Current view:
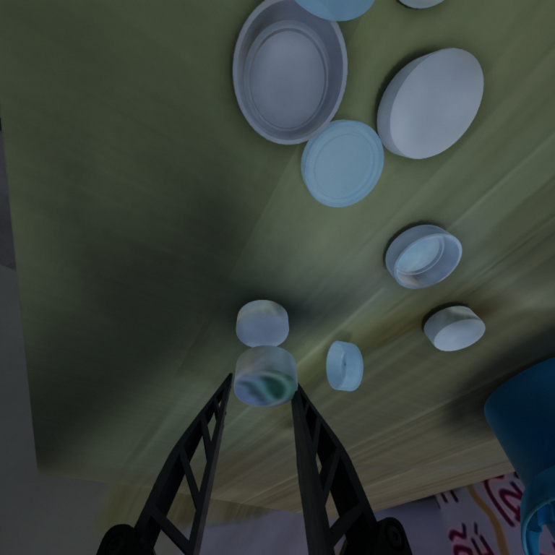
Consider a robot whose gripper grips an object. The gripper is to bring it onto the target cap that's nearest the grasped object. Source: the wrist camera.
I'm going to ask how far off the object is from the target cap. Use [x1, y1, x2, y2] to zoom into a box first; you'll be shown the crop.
[200, 300, 340, 440]
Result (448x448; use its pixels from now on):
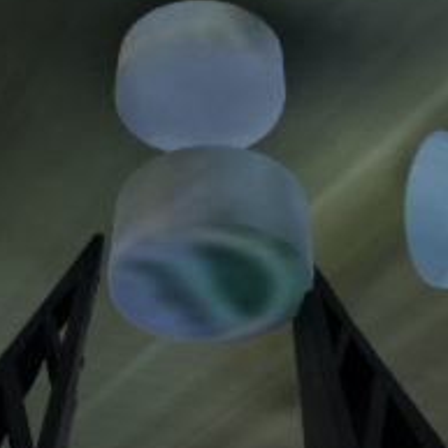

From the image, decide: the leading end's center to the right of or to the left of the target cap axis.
right

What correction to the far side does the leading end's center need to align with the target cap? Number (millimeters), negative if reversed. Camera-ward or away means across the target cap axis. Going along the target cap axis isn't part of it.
-0.2

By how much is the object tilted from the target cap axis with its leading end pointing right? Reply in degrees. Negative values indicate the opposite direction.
0

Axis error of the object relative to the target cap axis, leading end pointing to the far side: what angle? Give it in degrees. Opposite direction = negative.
4
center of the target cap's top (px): (199, 105)
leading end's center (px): (212, 209)
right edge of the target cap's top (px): (284, 106)
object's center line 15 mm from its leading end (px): (210, 290)
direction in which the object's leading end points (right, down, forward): [-0.03, -0.51, 0.86]
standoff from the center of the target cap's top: 23.4 mm
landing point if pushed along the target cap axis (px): (214, 105)
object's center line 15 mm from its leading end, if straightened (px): (210, 294)
